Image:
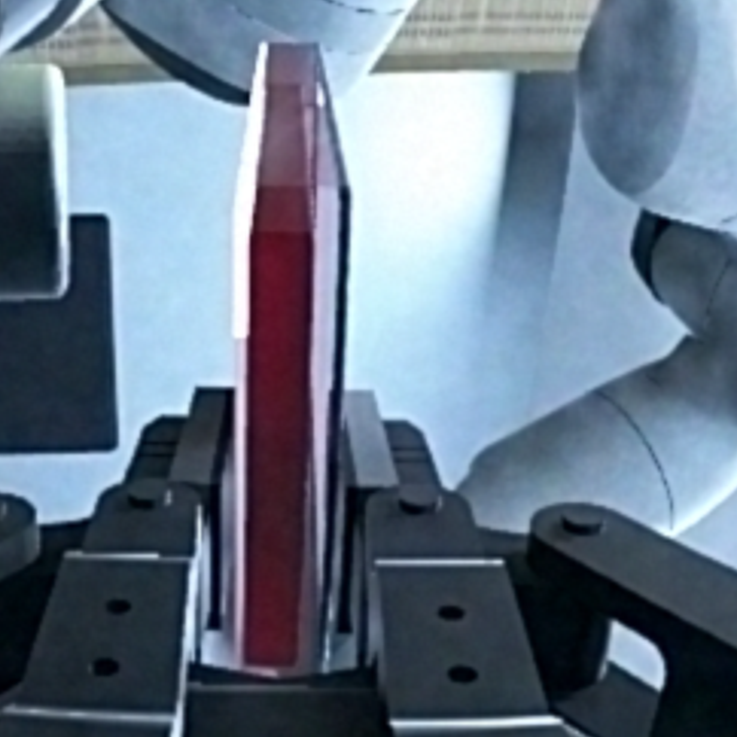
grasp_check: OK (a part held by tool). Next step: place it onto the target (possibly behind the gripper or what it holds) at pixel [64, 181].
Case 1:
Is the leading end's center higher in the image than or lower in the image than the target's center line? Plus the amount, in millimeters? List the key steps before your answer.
Leading end at [252, 313], target at [64, 181]
Gap along the axis ≈ 34.9 mm
Pushed straight on, it lands at [68, 319]
Its miss has a component of 139.1 px down in the image
Scale that way ≈ 5.38 px/mm
Offset = 139.1 / 5.38 = 25.9 mm
=> lower, 25.9 mm

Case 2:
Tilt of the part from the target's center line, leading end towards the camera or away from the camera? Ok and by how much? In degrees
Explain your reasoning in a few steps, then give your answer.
If it were straight, the part would be seen about 99° from end-on
It's seen about 88° from end-on
Its rear end leans 99 - 88 = 11° towards the camera, so its leading end points away from the camera
=> away, 11°

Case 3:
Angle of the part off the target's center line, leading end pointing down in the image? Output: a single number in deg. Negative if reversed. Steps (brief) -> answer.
Leading end at [252, 313]
10 mm back along its center line: [305, 314]
If it were straight, that would be at [304, 311]
The difference has a component of 2.7 px down in the image
At about 5.2 px/mm, that's 2.7 / 5.2 = 0.5 mm
Its rear end leans asin(0.5 / 10) = 3° that way, so its leading end points up in the image
=> -3

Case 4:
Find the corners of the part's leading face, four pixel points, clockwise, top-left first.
[263, 41], [259, 367], [234, 724], [236, 188]

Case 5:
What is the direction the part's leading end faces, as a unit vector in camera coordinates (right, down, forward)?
[-1.00, -0.02, 0.05]

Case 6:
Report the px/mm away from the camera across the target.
0.4
